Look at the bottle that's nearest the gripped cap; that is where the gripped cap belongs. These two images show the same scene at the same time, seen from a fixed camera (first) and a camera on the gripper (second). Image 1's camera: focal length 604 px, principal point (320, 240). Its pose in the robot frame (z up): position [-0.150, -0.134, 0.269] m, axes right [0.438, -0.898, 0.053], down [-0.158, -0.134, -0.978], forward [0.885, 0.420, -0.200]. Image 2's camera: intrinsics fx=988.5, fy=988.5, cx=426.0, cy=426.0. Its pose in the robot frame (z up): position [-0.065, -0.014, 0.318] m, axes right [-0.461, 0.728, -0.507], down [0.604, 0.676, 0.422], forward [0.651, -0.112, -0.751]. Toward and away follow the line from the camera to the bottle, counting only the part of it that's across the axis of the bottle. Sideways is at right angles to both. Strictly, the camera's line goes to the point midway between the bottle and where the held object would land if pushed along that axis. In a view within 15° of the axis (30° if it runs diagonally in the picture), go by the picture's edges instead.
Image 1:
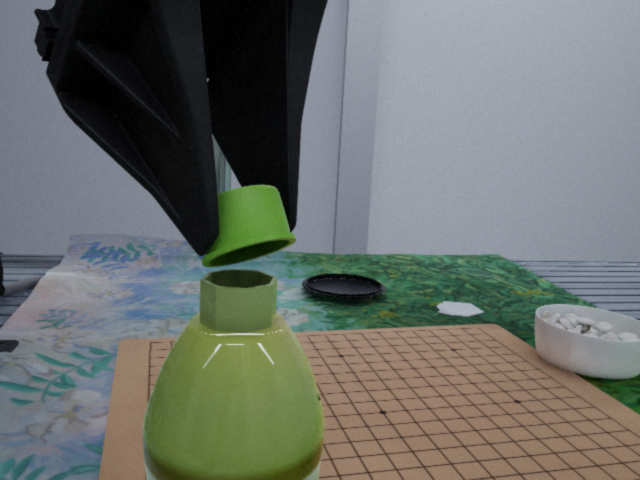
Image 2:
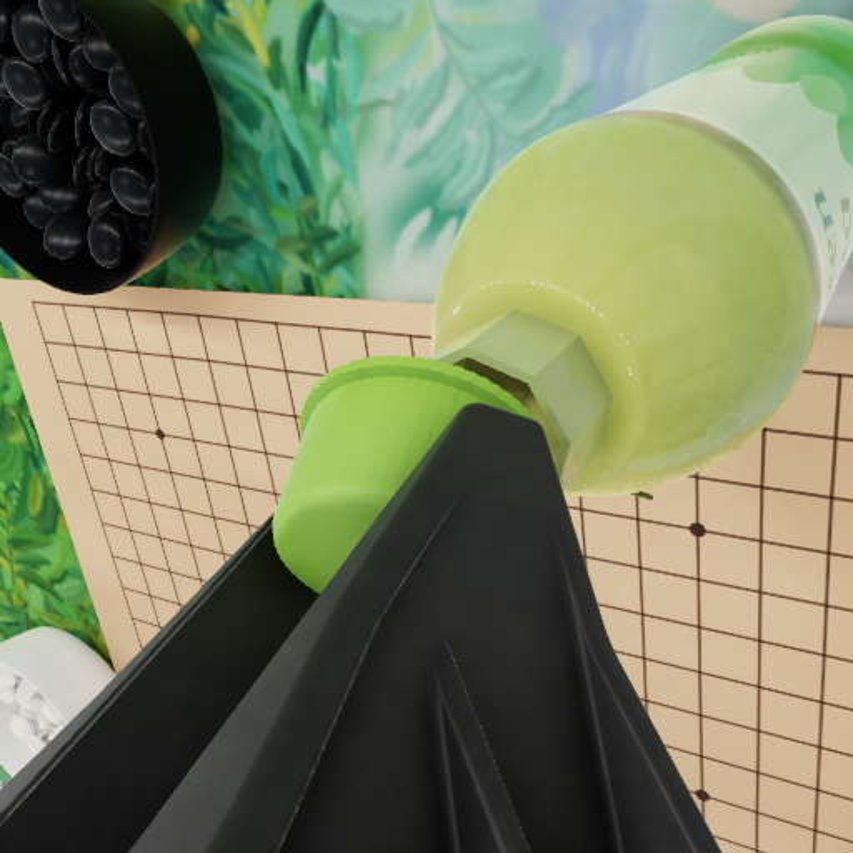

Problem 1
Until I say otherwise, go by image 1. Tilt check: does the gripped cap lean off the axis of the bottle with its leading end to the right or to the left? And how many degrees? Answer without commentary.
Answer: right, 16 degrees
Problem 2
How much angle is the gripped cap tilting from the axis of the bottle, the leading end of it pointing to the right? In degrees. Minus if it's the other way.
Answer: 16
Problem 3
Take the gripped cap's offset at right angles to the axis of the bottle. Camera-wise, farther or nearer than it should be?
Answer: Nearer
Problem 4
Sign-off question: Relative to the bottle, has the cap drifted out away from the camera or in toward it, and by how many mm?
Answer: In toward the camera, 3 mm
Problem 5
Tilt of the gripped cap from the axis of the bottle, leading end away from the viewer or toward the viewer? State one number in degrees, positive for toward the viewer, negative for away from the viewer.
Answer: 23
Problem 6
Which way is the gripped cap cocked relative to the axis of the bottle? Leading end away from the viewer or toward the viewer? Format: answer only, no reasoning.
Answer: toward
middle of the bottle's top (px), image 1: (239, 278)
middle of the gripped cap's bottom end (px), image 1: (250, 252)
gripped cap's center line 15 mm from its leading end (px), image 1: (238, 211)
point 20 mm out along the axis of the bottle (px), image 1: (240, 221)
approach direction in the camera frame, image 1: [-0.05, 0.98, 0.20]
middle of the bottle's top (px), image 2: (481, 437)
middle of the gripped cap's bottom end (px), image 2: (424, 442)
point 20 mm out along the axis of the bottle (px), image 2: (406, 506)
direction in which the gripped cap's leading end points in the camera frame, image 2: [0.21, -0.76, 0.61]
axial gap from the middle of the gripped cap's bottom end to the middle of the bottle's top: 10 mm
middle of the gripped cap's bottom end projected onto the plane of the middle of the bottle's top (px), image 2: (460, 412)
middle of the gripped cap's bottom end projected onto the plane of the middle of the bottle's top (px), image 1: (249, 280)
